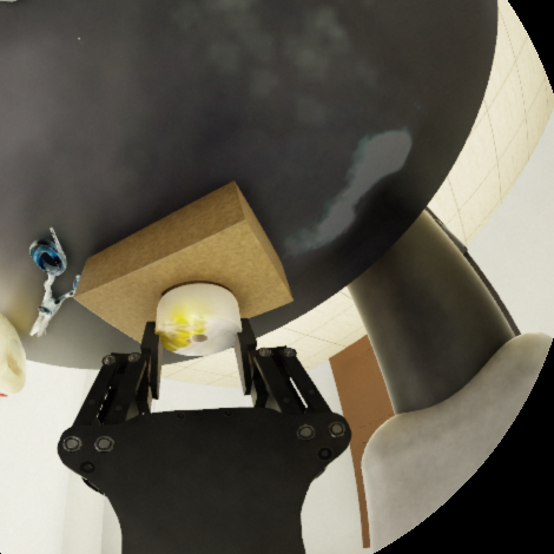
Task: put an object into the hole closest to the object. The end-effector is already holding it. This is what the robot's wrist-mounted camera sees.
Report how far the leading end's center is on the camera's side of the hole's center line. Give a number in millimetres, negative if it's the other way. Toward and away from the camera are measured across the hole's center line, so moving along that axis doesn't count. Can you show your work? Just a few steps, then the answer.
Leading end at [197, 308], hole at [197, 304]
Gap along the axis ≈ 4.5 mm
Pushed straight in, it lands at [197, 301]
Its miss has a component of 3.5 px toward the camera
Scale that way ≈ 1.06 px/mm
Offset = 3.5 / 1.06 = 3.3 mm
Answer: +3.3
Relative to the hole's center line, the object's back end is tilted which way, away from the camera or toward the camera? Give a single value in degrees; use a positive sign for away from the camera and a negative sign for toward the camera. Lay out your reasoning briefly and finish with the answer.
If it were straight, the object would be seen about 56° from end-on
It's seen about 54° from end-on
Its back end leans 56 - 54 = 2° toward the camera, so its leading end points away from the camera
Answer: -2
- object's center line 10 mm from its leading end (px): [198, 324]
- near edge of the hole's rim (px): [196, 280]
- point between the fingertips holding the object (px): [197, 333]
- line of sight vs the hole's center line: 56°
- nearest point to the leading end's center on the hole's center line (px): [197, 311]
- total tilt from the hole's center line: 2°
